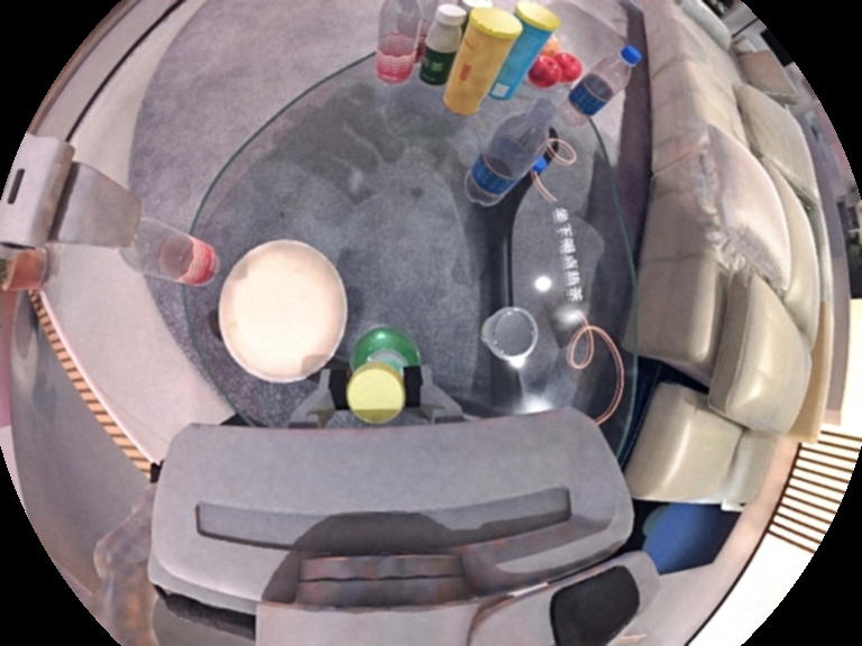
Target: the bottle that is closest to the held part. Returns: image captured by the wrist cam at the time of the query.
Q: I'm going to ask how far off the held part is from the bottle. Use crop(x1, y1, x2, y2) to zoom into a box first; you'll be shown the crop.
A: crop(310, 330, 430, 450)
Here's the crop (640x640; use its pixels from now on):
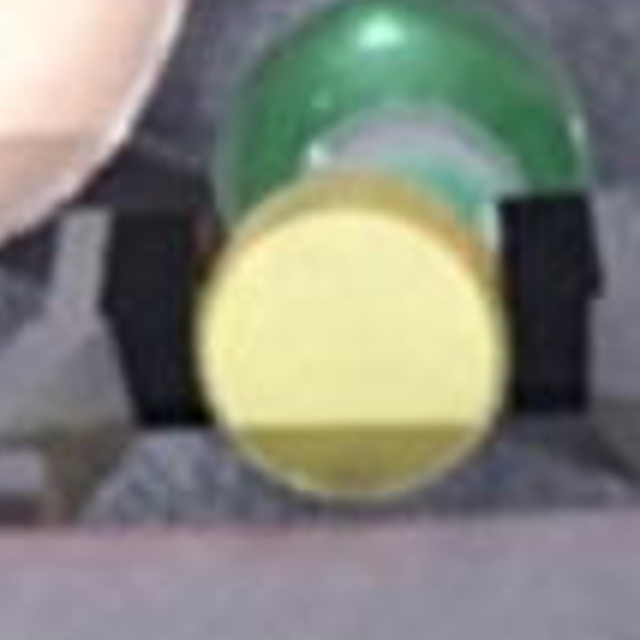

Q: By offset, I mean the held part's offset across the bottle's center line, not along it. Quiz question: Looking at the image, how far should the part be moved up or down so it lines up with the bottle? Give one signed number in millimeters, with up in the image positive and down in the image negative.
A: +2.6 mm

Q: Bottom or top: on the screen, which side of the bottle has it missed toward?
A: bottom

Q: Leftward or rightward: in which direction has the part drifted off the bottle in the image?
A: Leftward
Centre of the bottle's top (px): (410, 240)
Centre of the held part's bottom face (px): (358, 314)
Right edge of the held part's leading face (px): (504, 313)
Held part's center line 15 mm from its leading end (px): (352, 344)

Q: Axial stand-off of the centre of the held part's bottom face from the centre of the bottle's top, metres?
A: Hard to tell when looking along the axis: roughly 0.0260 to 0.0480 m. A side view would settle it.
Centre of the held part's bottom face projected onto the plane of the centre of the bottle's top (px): (362, 261)
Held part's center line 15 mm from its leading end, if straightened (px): (356, 345)
